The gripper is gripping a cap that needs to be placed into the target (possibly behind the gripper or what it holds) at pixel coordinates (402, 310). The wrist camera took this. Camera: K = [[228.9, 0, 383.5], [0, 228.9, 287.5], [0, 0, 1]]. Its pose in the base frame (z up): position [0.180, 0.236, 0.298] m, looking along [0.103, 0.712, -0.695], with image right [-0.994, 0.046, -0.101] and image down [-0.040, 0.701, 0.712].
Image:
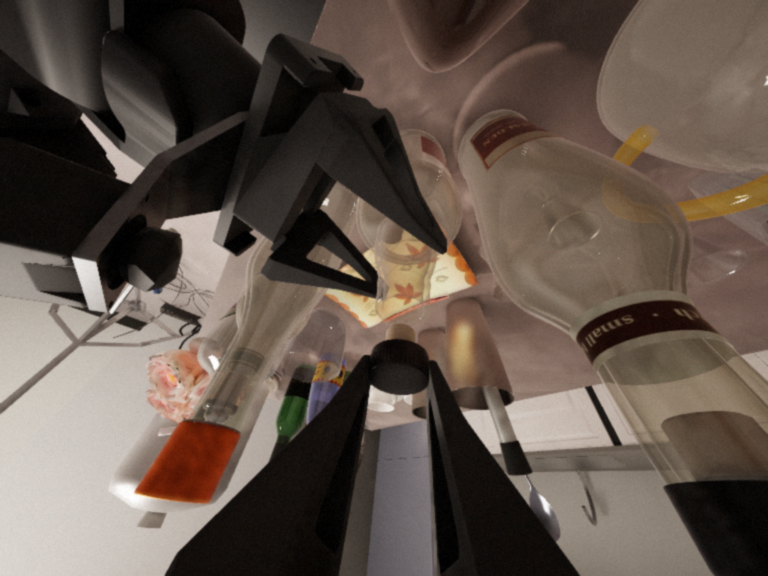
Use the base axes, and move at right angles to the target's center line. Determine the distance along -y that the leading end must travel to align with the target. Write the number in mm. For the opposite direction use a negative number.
6.9
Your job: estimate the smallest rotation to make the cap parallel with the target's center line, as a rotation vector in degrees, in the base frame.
[-6, 0, 0]
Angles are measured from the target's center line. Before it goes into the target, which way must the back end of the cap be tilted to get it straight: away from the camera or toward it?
The back end must be tilted 6° away from the camera.
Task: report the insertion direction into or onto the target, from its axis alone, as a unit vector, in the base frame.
[0.00, 0.00, -1.00]
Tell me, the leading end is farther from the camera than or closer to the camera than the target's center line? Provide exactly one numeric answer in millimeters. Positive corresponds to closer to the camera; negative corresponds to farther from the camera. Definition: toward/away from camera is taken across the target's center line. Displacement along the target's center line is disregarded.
-6.9
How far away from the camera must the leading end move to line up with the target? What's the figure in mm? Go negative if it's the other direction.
-6.9
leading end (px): (400, 332)
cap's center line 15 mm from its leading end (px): (399, 356)
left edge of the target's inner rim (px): (381, 309)
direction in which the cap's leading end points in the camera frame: [0.10, -0.63, 0.77]
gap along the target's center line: 9.2 mm
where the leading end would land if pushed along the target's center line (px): (401, 318)
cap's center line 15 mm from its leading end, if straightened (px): (399, 358)
